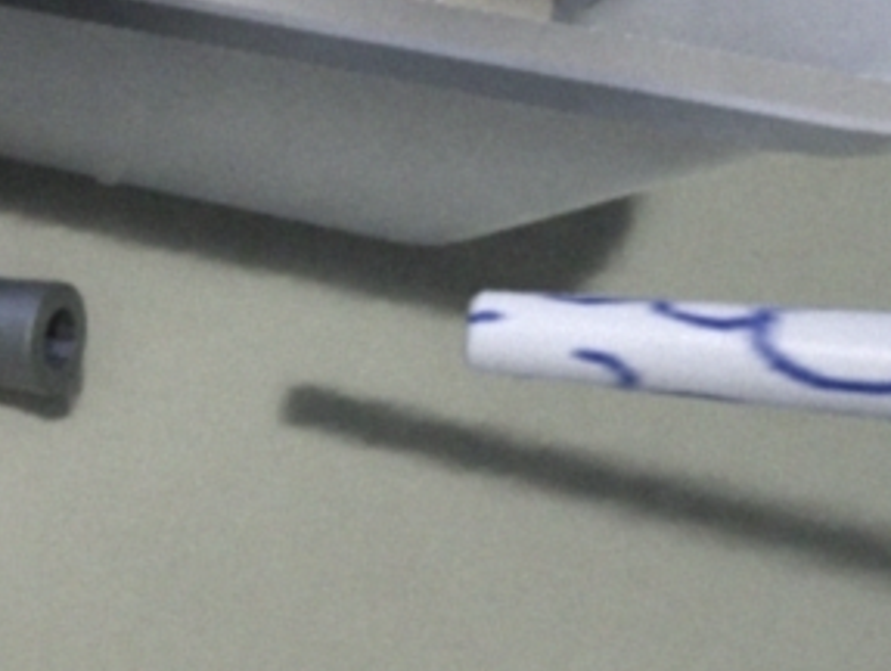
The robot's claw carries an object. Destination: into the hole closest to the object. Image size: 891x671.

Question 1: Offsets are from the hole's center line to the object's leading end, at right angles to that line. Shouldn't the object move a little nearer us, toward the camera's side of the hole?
Yes

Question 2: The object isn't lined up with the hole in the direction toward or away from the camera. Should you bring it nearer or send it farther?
Nearer

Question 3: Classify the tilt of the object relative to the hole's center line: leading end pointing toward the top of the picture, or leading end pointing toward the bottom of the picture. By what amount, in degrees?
0°
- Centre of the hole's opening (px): (60, 339)
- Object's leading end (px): (465, 330)
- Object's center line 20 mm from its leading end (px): (846, 362)
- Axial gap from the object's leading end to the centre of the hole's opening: 37.8 mm
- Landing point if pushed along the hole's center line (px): (75, 299)
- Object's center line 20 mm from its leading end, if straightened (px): (847, 360)
